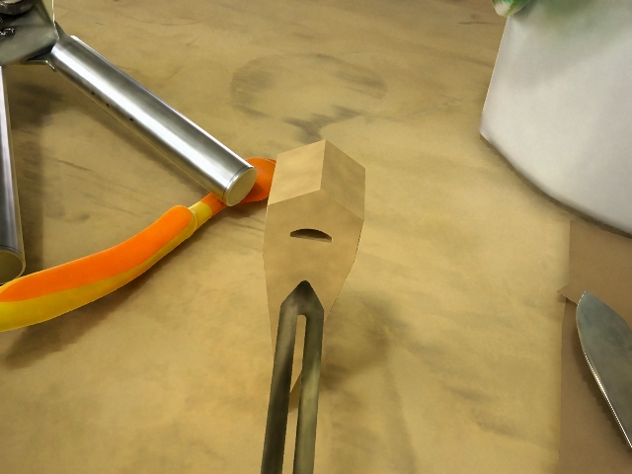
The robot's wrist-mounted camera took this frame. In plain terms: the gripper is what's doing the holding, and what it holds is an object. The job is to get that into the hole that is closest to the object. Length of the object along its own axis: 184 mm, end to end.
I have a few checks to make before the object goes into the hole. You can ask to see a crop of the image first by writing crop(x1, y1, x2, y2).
crop(190, 180, 410, 400)
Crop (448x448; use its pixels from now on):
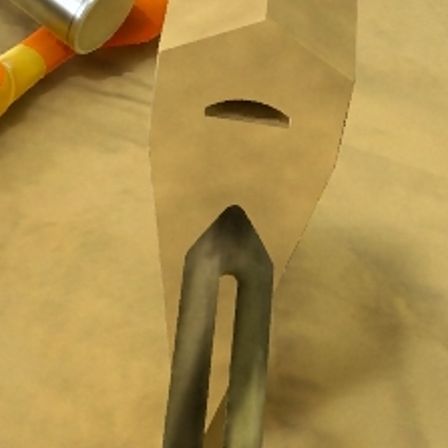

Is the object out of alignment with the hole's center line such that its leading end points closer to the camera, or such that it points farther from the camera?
Closer

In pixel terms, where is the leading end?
(235, 206)

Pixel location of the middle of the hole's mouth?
(248, 111)

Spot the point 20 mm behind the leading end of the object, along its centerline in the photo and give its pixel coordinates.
(217, 361)

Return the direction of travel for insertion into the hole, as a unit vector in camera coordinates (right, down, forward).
[0.06, -0.60, 0.80]

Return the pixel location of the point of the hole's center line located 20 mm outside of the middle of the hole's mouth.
(236, 219)

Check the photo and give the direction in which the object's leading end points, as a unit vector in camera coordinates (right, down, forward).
[0.08, -0.75, 0.65]

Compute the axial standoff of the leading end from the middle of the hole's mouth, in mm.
17.5 mm

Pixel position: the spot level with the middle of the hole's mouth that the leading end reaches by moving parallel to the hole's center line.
(246, 113)
